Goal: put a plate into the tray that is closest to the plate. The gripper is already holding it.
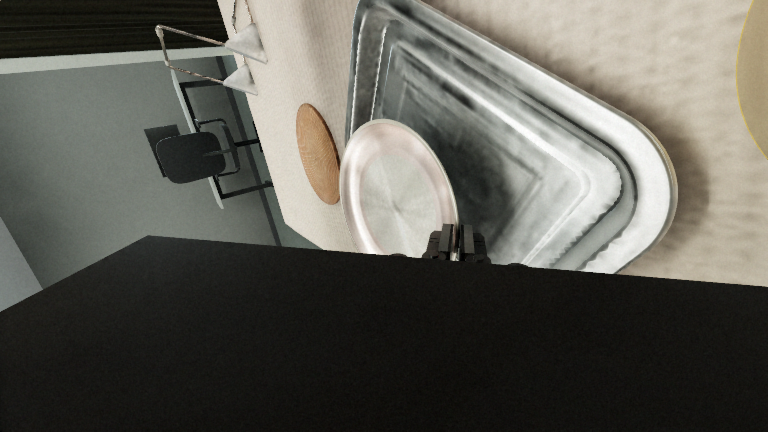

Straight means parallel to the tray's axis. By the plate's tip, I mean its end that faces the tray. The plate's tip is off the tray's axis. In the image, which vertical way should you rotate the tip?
Up
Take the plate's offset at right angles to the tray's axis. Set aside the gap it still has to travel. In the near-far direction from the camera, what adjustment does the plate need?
Move it nearer the camera.
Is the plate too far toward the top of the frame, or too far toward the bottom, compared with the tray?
Too far toward the bottom
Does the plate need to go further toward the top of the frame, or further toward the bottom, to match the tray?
Further toward the top
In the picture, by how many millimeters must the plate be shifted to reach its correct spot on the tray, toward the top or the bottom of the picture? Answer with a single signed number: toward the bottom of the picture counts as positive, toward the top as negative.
-22.4 mm
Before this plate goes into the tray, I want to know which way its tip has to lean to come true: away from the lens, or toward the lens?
Toward the lens
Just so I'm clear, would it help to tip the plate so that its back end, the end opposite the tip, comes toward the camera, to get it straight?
No
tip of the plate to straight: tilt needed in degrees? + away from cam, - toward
-8°
